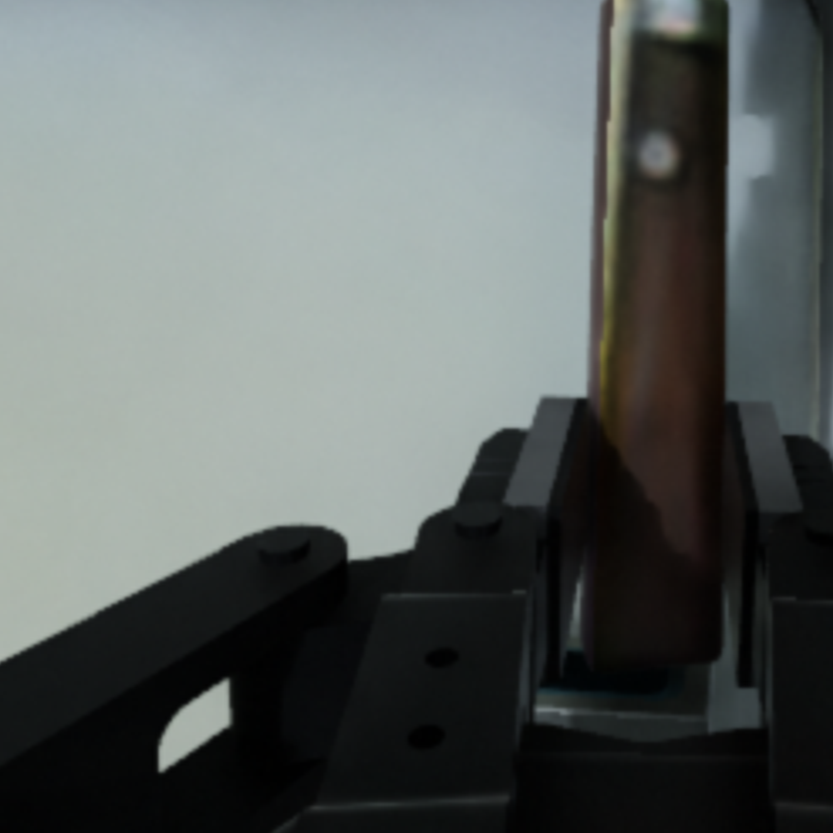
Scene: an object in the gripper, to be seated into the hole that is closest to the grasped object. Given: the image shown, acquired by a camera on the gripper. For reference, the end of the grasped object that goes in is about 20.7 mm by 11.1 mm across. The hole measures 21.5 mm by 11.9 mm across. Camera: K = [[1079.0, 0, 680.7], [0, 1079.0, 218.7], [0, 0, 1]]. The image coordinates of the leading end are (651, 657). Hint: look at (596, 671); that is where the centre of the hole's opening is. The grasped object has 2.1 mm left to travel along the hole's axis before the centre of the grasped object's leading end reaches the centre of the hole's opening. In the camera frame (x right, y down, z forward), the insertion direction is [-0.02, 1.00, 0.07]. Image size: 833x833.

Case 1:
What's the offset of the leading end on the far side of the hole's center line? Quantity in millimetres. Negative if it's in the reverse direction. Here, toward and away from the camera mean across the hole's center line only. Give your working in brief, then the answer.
Leading end at (651, 657), hole at (596, 671)
Gap along the axis ≈ 2.1 mm
Pushed straight in, it lands at (650, 671)
Its miss has a component of 0.1 px away from the camera
Scale that way ≈ 3.28 px/mm
Offset = 0.1 / 3.28 = 0.0 mm
Answer: 0.0
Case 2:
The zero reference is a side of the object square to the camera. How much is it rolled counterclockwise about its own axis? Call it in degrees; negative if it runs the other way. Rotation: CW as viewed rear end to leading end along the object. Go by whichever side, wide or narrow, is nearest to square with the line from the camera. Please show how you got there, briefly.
Across its leading end, its midline runs from (584, 664) to (715, 651)
Square to the camera, that would run from (584, 656) to (717, 658)
So it's rolled about 13° counterclockwise
Answer: 13
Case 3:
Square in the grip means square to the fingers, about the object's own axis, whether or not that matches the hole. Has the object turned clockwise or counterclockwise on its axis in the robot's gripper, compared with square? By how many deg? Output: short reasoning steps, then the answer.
Across its leading end, its midline runs from (584, 664) to (715, 651)
Square in the fingers, that would run from (584, 656) to (717, 658)
So it's rolled about 13° counterclockwise
Answer: 13 degrees counterclockwise
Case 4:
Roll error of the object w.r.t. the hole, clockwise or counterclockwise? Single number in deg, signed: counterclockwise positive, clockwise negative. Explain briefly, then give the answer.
Across its leading end, its midline runs from (584, 664) to (715, 651)
Matched to the hole, that would run from (584, 653) to (717, 661)
So it's rolled about 18° counterclockwise
Answer: 18
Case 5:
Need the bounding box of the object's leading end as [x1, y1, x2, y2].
[579, 635, 724, 681]
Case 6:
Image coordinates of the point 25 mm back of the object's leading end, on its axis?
(654, 494)
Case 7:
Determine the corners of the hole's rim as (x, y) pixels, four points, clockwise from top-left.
(533, 649), (671, 656), (665, 695), (516, 687)
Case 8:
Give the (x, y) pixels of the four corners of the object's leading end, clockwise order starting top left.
(579, 647), (706, 635), (724, 668), (590, 681)
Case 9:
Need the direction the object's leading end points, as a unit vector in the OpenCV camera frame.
[-0.02, 1.00, 0.09]
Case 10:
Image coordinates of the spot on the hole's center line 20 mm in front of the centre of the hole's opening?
(598, 540)
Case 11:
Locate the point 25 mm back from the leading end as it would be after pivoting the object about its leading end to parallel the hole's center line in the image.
(654, 493)
